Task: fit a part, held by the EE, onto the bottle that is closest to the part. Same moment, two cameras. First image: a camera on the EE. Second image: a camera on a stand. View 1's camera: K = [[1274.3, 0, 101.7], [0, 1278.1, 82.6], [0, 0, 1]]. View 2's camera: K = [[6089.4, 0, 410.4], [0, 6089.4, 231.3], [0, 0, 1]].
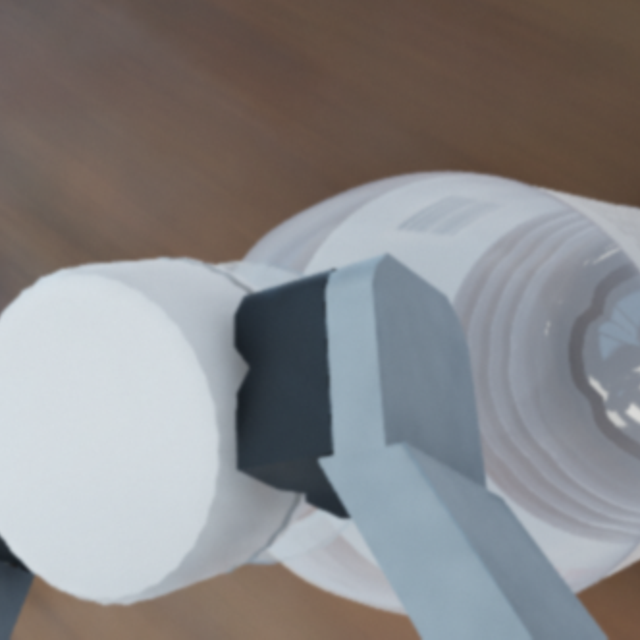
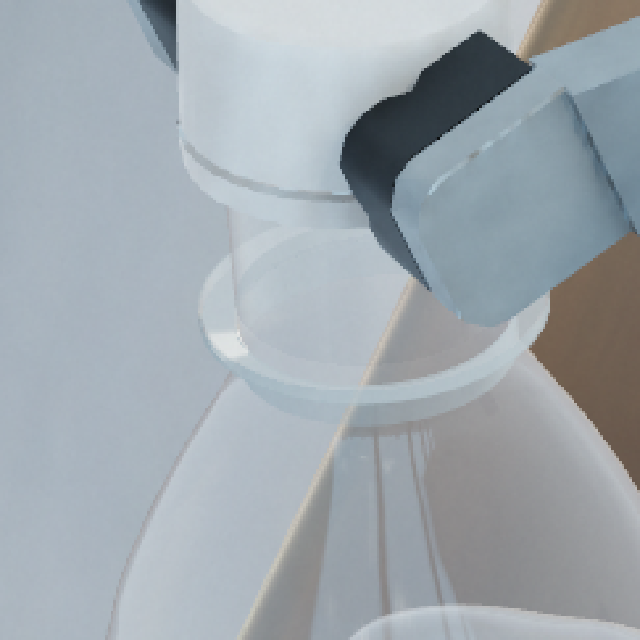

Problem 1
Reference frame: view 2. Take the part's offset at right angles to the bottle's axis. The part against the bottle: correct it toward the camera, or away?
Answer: toward the camera
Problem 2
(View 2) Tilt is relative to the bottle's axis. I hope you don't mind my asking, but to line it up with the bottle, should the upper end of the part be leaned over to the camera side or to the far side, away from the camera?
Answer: Camera side
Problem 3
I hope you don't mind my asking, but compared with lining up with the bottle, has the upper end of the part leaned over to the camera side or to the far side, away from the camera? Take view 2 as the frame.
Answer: Far side
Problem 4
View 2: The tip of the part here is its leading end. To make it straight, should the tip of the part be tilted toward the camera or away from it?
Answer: The tip should be tilted 2° away from the camera.
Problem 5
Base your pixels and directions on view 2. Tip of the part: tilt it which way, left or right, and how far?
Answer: 3° to the right
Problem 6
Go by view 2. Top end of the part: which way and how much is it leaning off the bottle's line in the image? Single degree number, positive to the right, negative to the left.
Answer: 3°
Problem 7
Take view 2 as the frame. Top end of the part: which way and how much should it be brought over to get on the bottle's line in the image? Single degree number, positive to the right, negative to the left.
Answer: -3°
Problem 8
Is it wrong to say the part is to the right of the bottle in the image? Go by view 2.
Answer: Yes
